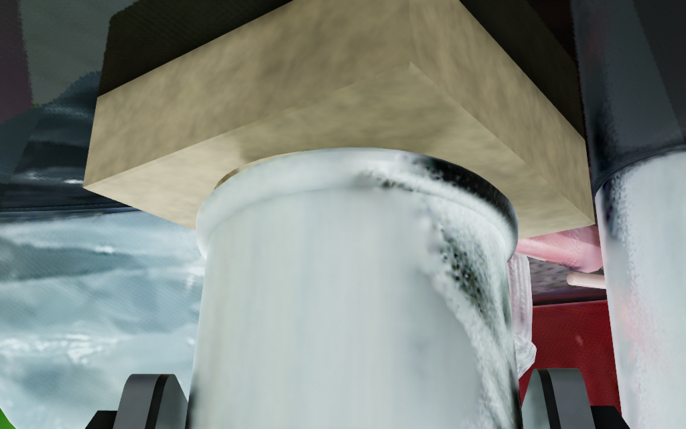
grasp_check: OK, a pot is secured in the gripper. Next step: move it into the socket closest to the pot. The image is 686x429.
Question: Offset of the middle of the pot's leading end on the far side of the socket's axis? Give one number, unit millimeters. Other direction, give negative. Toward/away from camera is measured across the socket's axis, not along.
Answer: -33
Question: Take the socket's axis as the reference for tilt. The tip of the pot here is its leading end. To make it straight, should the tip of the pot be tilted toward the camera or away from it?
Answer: The tip should be tilted 7° toward the camera.
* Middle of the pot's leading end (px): (356, 229)
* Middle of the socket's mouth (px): (340, 206)
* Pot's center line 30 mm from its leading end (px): (354, 373)
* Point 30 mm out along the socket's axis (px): (338, 319)
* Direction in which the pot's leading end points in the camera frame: [0.02, -0.88, 0.47]
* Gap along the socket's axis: 19 mm
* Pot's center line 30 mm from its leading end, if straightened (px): (354, 377)
